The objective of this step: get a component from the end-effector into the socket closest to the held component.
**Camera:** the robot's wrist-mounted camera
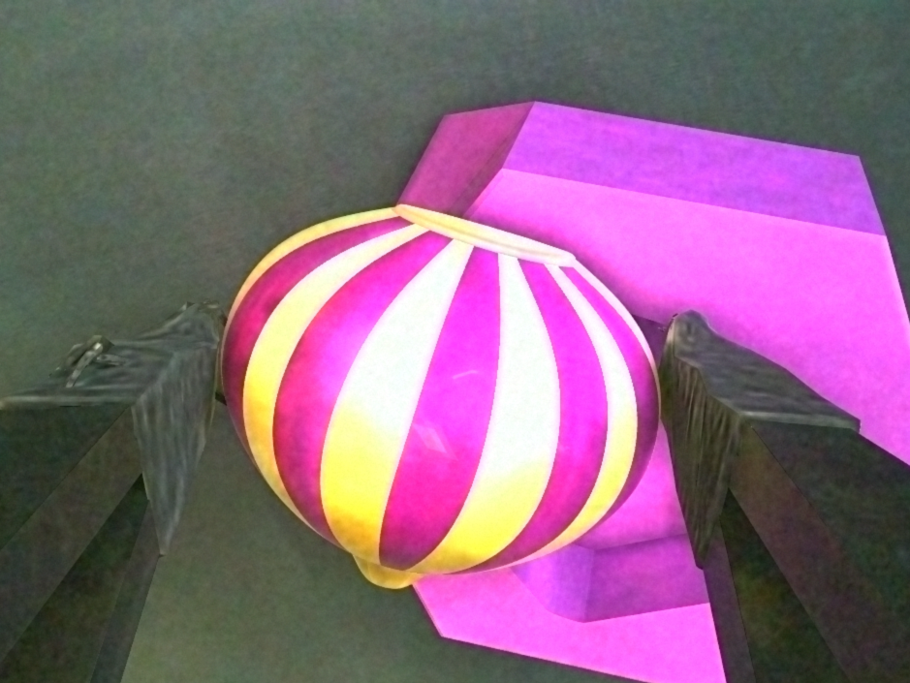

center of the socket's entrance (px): [628, 470]
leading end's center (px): [441, 384]
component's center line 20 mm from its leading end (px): [440, 434]
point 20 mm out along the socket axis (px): [617, 560]
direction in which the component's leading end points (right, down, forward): [-0.03, -0.27, 0.96]
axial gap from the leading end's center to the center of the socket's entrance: 9.3 mm
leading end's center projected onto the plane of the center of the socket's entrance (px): [455, 350]
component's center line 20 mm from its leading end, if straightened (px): [403, 472]

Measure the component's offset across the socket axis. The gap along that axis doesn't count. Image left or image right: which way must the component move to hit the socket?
Image right

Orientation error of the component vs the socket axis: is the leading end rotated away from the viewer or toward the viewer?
away

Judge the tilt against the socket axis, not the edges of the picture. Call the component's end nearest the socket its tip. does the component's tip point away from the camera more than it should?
yes

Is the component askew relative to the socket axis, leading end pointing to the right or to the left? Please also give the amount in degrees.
9° left

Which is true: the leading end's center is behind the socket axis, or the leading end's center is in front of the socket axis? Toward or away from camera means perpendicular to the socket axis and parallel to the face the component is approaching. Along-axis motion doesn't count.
in front

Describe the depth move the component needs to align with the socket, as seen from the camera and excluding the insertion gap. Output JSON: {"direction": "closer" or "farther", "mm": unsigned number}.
{"direction": "farther", "mm": 12.3}
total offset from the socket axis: 30.4 mm
